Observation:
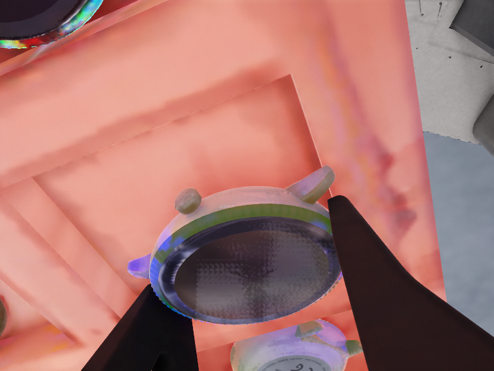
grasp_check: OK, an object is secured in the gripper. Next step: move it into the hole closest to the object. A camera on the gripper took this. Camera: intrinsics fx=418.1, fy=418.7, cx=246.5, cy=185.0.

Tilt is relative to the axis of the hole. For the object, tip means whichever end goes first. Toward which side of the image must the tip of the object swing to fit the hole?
Right

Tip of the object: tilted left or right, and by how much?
Left by 4°

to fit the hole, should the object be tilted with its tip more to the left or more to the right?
right

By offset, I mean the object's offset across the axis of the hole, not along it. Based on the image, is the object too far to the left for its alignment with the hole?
No

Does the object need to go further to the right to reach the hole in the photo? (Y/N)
N

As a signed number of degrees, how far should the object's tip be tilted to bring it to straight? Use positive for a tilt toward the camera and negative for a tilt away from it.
-7°

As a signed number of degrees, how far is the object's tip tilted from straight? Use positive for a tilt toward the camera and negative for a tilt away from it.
+7°

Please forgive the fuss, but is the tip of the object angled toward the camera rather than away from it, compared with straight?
Yes

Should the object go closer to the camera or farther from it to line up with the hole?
Farther

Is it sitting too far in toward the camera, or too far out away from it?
Too far in toward the camera

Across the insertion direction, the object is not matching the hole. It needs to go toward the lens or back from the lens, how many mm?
Back from the lens, 1.7 mm.
